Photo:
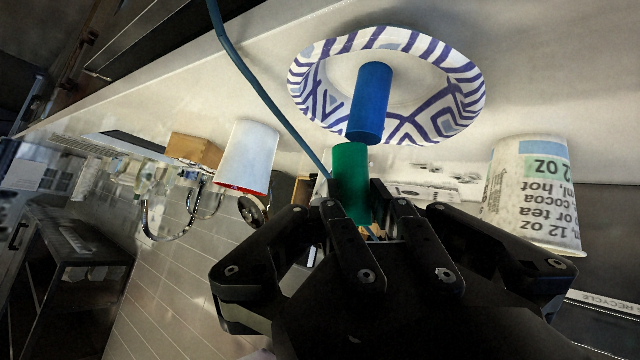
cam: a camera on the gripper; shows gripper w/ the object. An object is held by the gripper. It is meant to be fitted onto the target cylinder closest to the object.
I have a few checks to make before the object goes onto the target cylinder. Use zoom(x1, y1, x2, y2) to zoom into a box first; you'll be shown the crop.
zoom(280, 90, 430, 240)
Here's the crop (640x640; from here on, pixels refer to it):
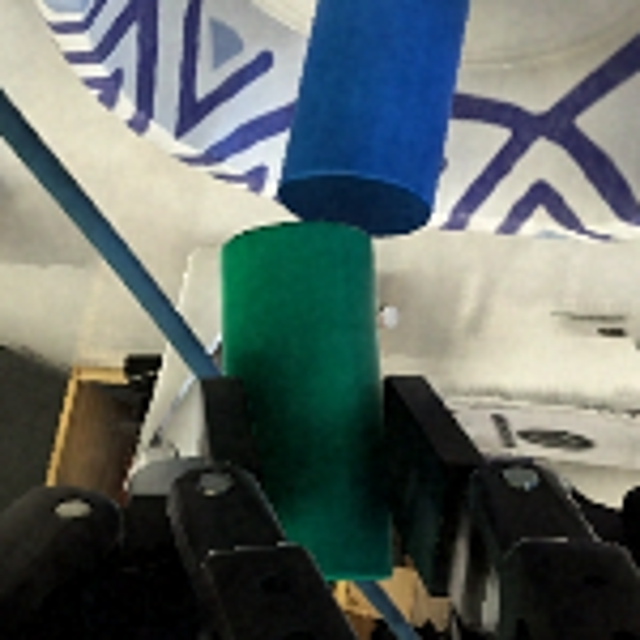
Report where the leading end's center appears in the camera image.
(295, 246)
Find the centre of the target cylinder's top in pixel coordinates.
(352, 209)
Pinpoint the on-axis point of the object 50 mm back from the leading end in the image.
(308, 518)
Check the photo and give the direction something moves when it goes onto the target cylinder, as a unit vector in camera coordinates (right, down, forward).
[0.22, -0.96, 0.18]
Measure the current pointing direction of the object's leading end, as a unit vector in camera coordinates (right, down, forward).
[-0.02, -0.98, 0.21]
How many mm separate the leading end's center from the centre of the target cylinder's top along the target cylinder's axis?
10.1 mm
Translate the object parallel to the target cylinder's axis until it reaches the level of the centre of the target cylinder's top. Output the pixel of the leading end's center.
(305, 196)
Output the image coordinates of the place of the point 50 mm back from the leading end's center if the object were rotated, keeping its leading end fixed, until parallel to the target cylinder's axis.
(240, 512)
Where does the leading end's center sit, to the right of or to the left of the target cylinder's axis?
left
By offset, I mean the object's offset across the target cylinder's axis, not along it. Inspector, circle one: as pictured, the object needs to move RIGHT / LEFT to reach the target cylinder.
Right
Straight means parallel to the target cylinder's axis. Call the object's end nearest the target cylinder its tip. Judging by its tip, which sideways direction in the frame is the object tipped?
Left
